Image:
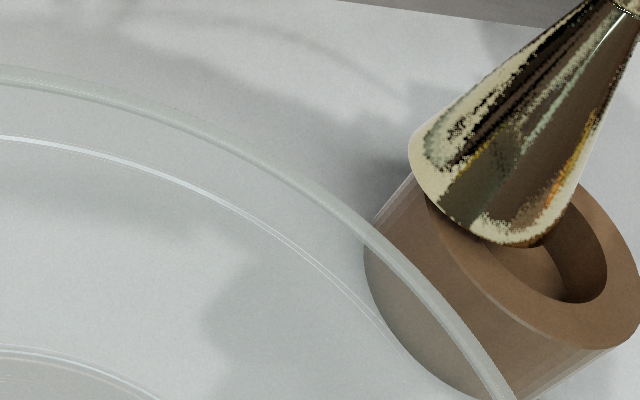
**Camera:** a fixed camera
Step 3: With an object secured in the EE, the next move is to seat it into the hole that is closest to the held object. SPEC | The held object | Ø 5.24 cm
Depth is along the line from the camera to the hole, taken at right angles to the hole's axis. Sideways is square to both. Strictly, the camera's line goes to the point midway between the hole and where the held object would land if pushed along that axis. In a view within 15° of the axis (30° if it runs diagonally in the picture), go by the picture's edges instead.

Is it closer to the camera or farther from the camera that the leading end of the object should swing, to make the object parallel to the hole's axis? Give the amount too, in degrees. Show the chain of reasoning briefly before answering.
Leading end at (483,181)
50 mm back along its center line: (585,52)
If it were straight, that would be at (597,61)
The difference has a component of 0.2 px closer to the camera
At about 1.46 px/mm, that's 0.2 / 1.46 = 0.1 mm
Its back end leans asin(0.1 / 50) = 0° that way
Answer: 0 degrees
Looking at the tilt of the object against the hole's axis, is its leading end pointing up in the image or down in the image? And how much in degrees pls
Down, 4 degrees
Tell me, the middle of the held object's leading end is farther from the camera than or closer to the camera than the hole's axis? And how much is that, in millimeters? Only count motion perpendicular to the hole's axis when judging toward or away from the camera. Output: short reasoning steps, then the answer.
Leading end at (483,181), hole at (537,228)
Gap along the axis ≈ 2.9 mm
Pushed straight in, it lands at (478,187)
Its miss has a component of 10.8 px closer to the camera
Scale that way ≈ 1.76 px/mm
Offset = 10.8 / 1.76 = 6.1 mm
Answer: Closer, 6.1 mm
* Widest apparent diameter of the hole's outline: 177 px
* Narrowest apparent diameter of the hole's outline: 93 px
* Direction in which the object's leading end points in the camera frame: [-0.38, 0.66, 0.65]
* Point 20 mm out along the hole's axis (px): (581,188)
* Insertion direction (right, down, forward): [-0.44, 0.61, 0.66]
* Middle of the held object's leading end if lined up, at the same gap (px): (543,223)
